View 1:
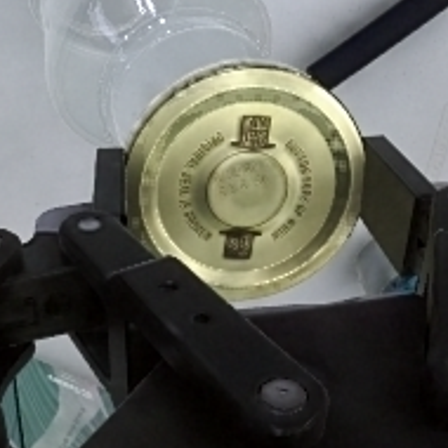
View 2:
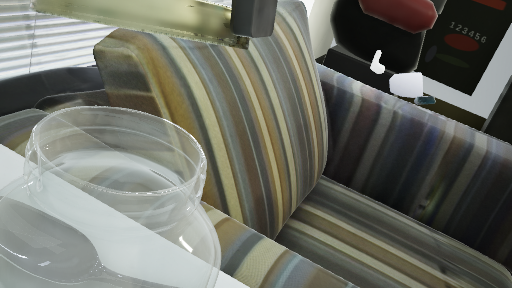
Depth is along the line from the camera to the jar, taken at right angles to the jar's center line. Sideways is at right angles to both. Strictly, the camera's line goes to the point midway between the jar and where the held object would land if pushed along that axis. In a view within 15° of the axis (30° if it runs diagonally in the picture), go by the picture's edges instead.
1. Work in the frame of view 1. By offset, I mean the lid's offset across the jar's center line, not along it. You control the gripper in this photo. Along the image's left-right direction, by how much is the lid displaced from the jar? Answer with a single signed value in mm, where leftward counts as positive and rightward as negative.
+1 mm
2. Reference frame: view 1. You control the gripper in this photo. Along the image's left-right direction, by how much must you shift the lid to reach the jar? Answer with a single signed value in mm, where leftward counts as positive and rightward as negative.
-1 mm
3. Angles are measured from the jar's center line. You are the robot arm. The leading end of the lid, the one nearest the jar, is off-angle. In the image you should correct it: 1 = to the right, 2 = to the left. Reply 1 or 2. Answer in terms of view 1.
2
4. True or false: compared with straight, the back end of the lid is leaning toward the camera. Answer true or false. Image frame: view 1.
true
